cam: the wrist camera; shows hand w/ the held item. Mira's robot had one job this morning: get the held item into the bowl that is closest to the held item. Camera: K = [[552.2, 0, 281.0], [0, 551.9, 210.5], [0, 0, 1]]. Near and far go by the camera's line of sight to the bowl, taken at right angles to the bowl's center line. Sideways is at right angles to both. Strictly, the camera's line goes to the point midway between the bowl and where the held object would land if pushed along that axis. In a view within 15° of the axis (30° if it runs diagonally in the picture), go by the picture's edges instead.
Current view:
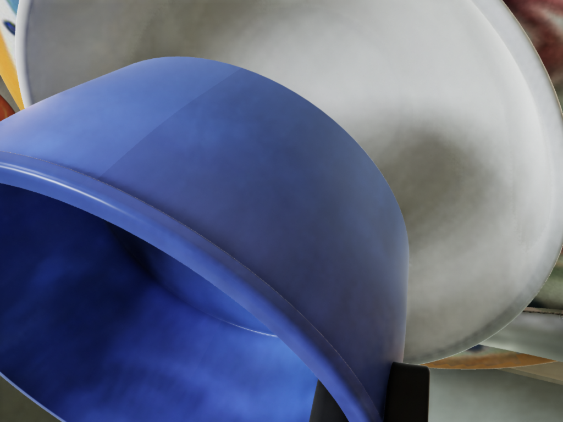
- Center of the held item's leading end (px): (233, 219)
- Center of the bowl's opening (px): (256, 186)
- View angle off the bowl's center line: 46.8°
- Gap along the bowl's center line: 5 mm
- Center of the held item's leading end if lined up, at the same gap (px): (248, 198)
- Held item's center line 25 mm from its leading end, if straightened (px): (185, 288)
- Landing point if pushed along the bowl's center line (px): (241, 208)
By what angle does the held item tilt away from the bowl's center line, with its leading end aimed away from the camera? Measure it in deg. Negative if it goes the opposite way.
-0.8
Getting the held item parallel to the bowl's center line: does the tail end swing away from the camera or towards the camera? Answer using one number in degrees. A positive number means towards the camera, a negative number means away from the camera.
0.8
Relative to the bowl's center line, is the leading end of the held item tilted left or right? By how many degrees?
0.6° left
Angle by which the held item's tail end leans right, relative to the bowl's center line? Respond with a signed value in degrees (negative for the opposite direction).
0.6
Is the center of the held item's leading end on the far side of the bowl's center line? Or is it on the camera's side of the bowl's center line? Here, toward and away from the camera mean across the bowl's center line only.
Far side
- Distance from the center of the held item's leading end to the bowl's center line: 10 mm
